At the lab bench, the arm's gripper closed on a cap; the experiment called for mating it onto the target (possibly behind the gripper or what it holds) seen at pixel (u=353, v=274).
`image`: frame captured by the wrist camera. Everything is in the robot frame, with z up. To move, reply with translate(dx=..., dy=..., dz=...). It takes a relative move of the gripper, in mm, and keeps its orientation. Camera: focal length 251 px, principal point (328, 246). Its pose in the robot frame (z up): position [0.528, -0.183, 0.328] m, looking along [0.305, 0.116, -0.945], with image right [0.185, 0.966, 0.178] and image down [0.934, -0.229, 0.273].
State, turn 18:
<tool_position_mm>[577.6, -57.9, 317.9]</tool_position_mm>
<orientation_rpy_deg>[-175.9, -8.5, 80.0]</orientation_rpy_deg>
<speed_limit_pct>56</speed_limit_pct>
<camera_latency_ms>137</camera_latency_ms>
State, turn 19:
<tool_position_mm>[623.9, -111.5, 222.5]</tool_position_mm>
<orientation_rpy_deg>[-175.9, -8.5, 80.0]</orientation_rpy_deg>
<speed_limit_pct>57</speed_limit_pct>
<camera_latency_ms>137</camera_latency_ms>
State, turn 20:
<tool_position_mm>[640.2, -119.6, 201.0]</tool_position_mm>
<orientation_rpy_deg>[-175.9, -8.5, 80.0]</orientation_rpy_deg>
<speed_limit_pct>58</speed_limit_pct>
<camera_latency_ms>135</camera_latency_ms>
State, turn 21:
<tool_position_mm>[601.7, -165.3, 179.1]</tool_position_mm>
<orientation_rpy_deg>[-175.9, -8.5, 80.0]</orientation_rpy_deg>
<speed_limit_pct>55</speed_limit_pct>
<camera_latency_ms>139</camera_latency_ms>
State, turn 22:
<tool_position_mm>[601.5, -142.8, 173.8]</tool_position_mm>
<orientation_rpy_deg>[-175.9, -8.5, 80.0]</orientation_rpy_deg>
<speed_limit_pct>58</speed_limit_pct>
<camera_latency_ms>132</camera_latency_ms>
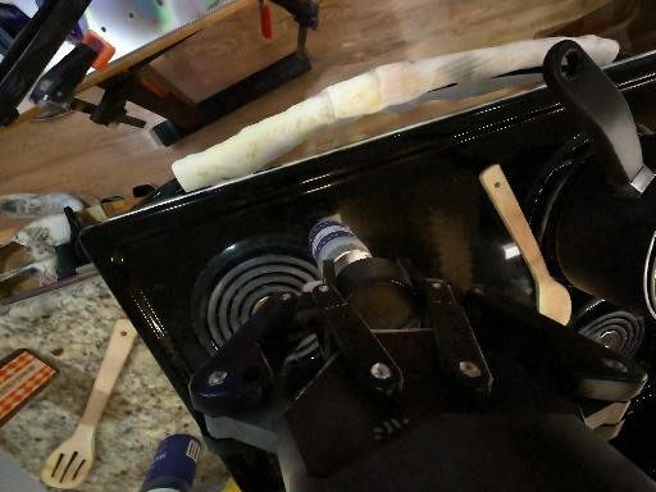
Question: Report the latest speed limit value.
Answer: 58%
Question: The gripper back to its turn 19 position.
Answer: translate(dx=22.4, dy=31.3, dz=48.7)
